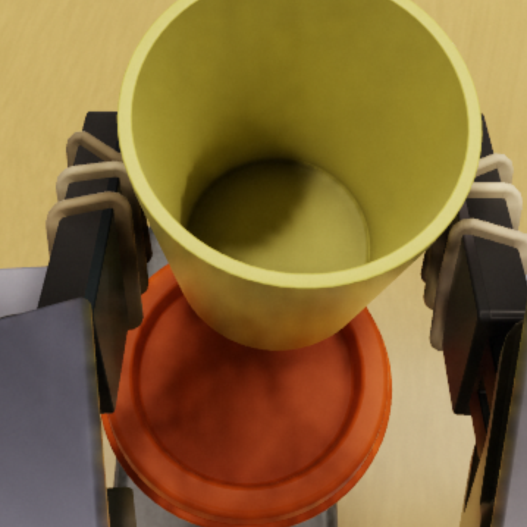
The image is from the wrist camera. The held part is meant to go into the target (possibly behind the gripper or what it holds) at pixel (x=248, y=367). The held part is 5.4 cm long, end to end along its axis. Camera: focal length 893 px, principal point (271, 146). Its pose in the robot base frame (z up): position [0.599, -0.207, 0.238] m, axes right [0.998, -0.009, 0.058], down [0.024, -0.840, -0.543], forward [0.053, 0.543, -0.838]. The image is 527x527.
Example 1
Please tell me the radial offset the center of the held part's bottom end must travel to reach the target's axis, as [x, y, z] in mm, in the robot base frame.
[-4.5, -18.8, 0.0]
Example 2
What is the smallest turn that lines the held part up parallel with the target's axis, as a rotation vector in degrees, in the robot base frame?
[-8, 0, 0]
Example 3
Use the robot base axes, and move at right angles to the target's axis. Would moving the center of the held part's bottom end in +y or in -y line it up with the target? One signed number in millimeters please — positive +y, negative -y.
-18.8
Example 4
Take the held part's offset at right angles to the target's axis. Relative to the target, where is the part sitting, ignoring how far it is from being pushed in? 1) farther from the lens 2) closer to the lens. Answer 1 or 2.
1
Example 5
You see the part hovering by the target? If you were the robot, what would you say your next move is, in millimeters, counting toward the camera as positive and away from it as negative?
+19.2 mm
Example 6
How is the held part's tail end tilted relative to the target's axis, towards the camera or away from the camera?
towards
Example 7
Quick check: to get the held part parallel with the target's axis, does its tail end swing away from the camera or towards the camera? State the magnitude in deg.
away, 8°
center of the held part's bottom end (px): (275, 249)
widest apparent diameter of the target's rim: 228 px
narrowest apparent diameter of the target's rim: 219 px
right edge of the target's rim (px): (362, 381)
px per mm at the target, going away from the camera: 5.6
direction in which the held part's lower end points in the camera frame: [-0.05, 0.42, 0.90]
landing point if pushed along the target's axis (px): (273, 268)
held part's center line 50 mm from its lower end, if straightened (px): (299, 79)
